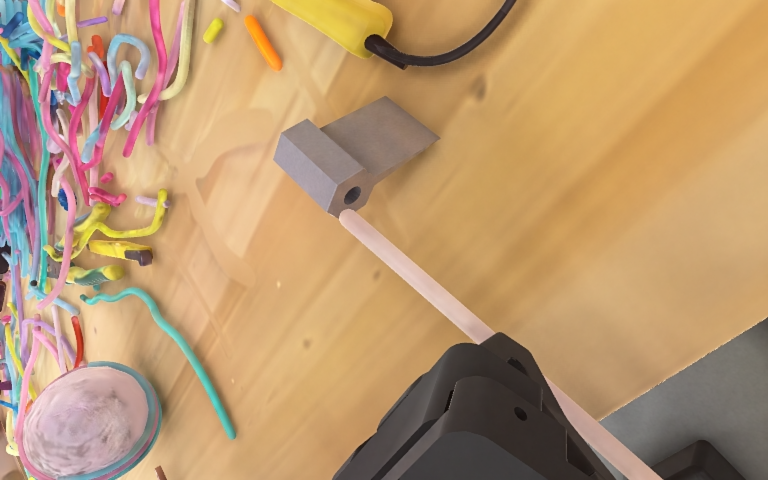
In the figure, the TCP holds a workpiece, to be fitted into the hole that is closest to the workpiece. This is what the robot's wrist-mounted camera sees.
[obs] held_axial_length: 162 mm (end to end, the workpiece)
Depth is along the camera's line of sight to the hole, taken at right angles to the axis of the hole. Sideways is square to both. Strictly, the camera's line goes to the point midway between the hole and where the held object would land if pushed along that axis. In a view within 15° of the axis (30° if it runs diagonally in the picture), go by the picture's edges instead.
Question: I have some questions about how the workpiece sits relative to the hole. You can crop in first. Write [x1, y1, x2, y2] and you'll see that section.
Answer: [280, 150, 400, 270]
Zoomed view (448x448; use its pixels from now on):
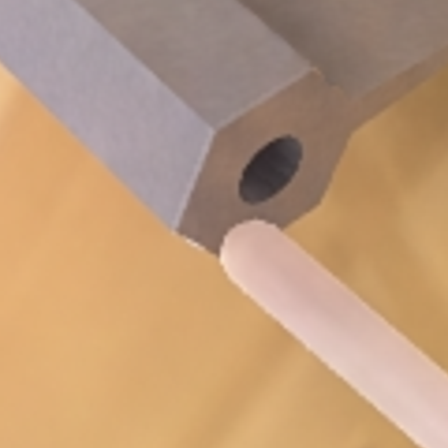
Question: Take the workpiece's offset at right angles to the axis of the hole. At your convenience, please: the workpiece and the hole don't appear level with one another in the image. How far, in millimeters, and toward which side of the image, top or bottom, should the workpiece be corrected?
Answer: Toward the top, 8.2 mm
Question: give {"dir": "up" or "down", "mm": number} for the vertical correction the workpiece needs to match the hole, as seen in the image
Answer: {"dir": "up", "mm": 8.2}
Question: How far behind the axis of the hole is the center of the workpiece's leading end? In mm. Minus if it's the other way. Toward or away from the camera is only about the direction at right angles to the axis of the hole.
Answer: -3.6
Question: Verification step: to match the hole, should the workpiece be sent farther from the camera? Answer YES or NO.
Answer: YES
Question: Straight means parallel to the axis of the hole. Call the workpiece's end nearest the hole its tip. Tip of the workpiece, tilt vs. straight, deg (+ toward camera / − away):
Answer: 11°
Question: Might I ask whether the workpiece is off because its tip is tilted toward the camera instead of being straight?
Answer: Yes
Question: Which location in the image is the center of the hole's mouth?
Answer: x=270, y=170
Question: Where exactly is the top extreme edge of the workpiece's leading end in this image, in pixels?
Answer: x=251, y=212
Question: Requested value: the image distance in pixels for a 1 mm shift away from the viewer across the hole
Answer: 4.6
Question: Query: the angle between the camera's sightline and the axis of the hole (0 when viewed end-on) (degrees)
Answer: 58°
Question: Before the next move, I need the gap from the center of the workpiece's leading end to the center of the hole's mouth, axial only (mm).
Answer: 4.3 mm
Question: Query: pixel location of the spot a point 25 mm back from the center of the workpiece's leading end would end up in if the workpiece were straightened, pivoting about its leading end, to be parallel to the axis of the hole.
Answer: x=379, y=376
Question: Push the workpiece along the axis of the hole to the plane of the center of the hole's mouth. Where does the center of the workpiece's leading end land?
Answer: x=208, y=211
